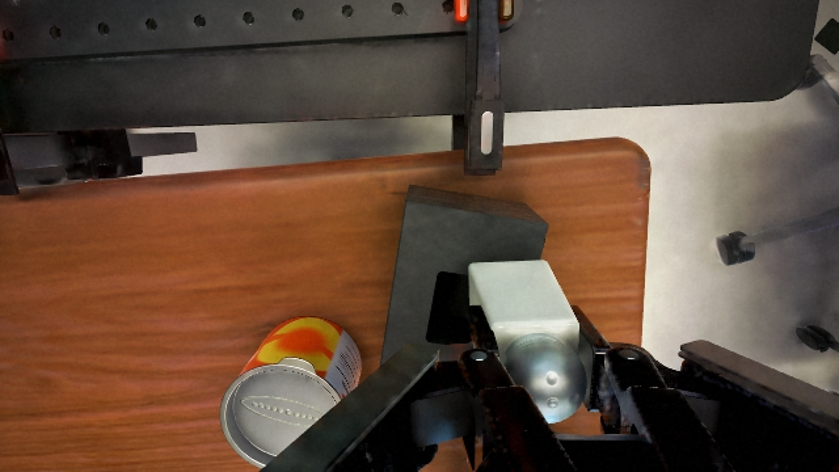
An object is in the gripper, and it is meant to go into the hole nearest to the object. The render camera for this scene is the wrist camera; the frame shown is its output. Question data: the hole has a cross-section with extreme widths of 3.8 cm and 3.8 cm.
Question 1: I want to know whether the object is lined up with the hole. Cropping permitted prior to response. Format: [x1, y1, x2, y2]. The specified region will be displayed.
[360, 180, 620, 440]
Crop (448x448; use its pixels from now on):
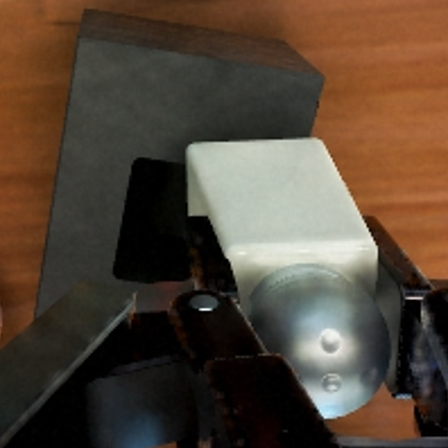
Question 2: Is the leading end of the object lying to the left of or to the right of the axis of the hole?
right
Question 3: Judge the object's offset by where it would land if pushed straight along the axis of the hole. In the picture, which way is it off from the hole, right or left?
right
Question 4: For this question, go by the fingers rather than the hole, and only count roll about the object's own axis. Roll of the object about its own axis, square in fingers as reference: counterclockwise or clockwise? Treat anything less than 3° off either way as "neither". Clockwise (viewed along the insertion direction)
neither
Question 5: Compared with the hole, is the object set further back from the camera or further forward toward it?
Further forward
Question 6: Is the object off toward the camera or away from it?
toward
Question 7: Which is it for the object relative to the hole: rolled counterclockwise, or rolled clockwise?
counterclockwise
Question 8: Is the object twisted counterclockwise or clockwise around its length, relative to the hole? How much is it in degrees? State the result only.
12° counterclockwise
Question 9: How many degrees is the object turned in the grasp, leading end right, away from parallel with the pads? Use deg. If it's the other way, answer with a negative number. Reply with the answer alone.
0
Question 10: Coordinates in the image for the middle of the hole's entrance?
(188, 228)
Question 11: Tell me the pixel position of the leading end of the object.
(254, 202)
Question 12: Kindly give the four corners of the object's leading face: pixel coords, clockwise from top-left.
(185, 141), (322, 136), (320, 261), (188, 265)
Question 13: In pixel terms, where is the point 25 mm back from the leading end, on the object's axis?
(271, 243)
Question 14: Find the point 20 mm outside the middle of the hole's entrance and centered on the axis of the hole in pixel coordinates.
(196, 262)
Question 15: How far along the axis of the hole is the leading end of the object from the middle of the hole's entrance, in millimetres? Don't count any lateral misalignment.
9.1 mm
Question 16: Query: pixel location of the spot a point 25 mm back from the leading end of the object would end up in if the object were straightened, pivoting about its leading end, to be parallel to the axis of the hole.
(273, 244)
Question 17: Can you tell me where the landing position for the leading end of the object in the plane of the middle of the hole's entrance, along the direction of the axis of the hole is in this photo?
(248, 189)
